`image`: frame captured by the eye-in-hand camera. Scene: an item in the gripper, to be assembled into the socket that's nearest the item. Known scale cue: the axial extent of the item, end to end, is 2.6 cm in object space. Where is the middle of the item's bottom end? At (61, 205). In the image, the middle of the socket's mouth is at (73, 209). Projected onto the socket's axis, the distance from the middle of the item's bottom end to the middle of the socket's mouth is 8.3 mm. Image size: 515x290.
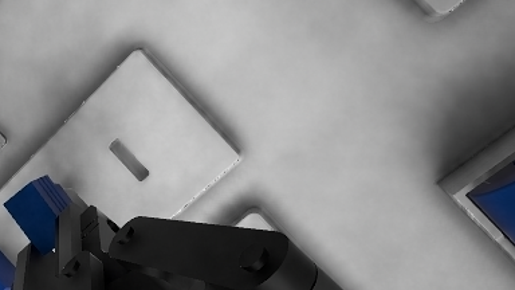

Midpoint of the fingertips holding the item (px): (69, 256)
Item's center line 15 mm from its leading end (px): (47, 213)
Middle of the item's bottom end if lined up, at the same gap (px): (66, 214)
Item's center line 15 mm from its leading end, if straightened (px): (47, 213)
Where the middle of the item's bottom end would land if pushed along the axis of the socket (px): (68, 200)
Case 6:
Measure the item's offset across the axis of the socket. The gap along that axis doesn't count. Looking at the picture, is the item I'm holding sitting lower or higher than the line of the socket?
higher
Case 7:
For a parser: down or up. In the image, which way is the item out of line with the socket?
up
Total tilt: 1°
